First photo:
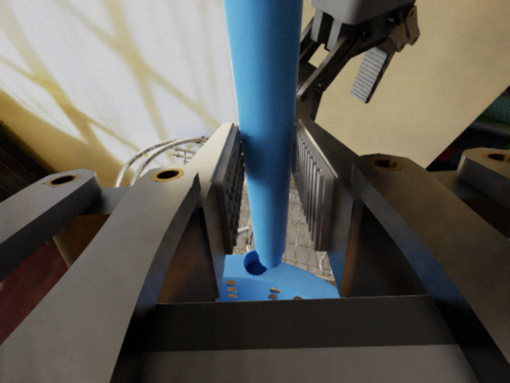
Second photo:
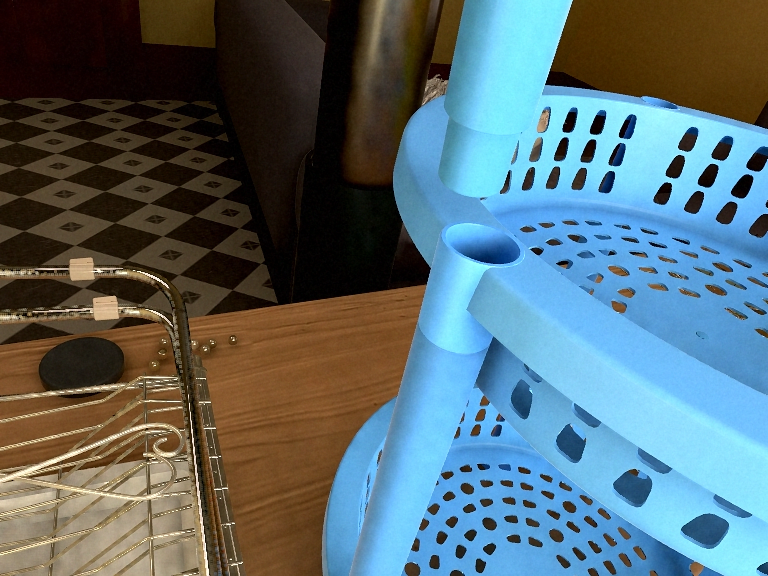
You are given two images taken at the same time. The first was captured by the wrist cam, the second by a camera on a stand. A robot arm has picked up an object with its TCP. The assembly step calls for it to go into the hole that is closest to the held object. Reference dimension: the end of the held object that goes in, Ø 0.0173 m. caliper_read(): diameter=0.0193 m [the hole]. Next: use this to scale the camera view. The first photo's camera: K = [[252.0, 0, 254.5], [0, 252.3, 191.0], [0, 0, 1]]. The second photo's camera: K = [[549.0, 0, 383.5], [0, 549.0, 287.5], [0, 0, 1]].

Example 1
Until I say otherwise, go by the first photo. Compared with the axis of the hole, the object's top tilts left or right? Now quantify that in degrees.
left, 6 deg
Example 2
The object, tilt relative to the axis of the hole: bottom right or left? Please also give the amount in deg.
right, 6 deg
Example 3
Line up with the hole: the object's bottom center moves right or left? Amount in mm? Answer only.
left, 10.2 mm
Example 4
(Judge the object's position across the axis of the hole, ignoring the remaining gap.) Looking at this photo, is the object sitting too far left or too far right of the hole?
It's sitting too far right.
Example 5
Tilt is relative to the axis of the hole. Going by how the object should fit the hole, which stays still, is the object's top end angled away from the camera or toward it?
The top end is angled 6 degrees away from the camera.
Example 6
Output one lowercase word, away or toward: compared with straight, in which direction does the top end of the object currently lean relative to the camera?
away
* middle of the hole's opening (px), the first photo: (256, 262)
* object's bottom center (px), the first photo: (270, 257)
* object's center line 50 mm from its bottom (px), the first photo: (269, 220)
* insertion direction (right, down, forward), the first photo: [-0.02, 0.55, 0.84]
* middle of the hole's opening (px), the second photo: (482, 242)
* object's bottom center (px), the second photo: (470, 179)
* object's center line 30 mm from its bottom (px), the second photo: (500, 63)
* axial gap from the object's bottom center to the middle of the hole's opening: 13.1 mm
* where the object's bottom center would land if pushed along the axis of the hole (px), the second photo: (457, 223)
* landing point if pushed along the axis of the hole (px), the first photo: (269, 263)
